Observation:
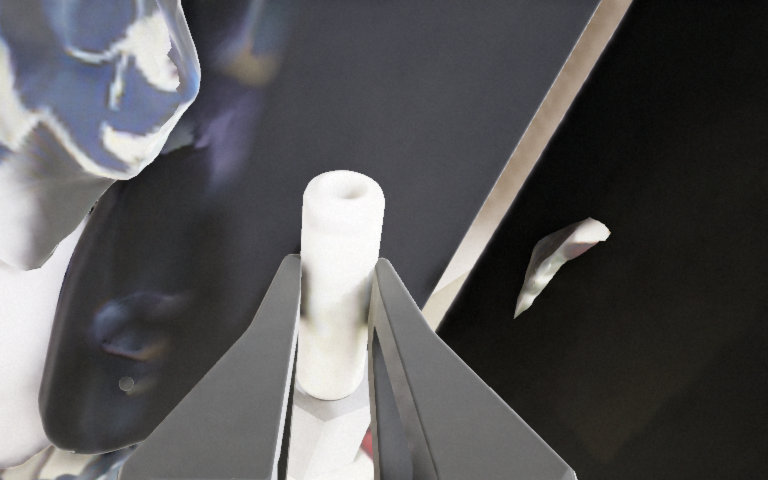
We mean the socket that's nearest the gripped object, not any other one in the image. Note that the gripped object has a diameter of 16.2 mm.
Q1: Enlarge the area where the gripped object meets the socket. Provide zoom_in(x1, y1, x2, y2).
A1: zoom_in(220, 170, 530, 480)
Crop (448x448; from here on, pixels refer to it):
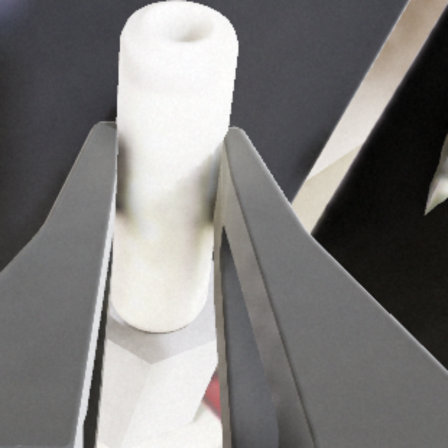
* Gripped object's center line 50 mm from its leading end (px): [177, 69]
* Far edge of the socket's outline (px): [162, 253]
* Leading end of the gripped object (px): [157, 302]
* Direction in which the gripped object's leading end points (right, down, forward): [-0.10, 0.76, 0.64]

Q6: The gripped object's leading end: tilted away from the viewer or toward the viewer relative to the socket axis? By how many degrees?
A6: Away, 2°
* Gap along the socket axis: 2.5 mm

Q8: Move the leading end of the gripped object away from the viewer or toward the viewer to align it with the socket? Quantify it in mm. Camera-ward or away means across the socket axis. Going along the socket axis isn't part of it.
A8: Away, 4.2 mm

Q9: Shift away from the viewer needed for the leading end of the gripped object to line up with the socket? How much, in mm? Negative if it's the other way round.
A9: 4.2

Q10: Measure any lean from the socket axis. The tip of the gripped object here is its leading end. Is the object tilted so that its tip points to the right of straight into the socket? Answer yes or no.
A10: yes

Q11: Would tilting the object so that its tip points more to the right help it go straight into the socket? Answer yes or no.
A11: no
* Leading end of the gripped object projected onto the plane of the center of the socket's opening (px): [153, 311]
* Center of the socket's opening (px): [149, 290]
